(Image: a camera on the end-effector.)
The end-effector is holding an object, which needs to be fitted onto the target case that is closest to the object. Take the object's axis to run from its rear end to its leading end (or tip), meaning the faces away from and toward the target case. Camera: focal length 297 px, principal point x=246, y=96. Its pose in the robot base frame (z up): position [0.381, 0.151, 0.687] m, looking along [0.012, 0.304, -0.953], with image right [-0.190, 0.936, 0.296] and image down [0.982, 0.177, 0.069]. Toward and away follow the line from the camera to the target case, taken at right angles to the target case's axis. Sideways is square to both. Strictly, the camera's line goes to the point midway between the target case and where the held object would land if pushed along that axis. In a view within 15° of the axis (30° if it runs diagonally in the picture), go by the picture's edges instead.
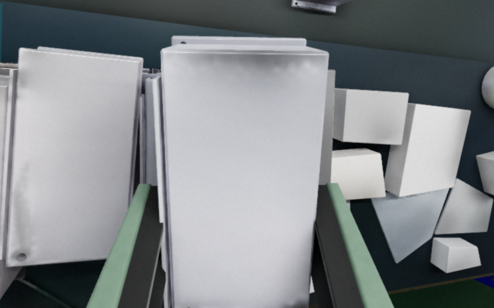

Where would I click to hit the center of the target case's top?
x=193, y=174
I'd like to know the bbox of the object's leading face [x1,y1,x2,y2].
[171, 35, 306, 272]
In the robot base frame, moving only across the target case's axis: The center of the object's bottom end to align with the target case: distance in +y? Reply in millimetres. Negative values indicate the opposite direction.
-12.6
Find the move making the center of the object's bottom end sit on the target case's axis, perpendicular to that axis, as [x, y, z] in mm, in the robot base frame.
[16.0, -12.6, 0.0]
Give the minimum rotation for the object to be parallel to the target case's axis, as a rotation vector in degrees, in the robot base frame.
[-12, -12, 0]
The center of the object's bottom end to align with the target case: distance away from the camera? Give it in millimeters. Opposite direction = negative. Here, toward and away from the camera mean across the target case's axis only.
3.8
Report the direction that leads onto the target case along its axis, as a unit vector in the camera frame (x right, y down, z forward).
[-0.30, -0.07, 0.95]
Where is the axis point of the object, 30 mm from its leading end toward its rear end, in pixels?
x=239, y=204
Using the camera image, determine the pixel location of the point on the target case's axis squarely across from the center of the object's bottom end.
x=202, y=198
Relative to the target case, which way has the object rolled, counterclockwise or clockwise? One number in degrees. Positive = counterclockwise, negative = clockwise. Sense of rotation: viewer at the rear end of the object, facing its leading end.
1
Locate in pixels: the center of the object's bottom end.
x=237, y=164
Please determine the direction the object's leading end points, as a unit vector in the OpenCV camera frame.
[-0.05, -0.22, 0.97]
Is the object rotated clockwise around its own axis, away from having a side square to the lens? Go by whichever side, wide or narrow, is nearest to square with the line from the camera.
Yes
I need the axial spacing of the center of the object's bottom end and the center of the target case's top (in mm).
31.5 mm
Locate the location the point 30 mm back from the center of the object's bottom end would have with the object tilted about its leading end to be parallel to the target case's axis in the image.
x=261, y=190
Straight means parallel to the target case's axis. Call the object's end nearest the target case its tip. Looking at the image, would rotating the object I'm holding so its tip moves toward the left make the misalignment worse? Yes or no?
No
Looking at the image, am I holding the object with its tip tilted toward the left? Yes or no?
No
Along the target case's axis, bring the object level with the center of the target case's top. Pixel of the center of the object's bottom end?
x=222, y=148
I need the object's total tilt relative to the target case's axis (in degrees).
17°
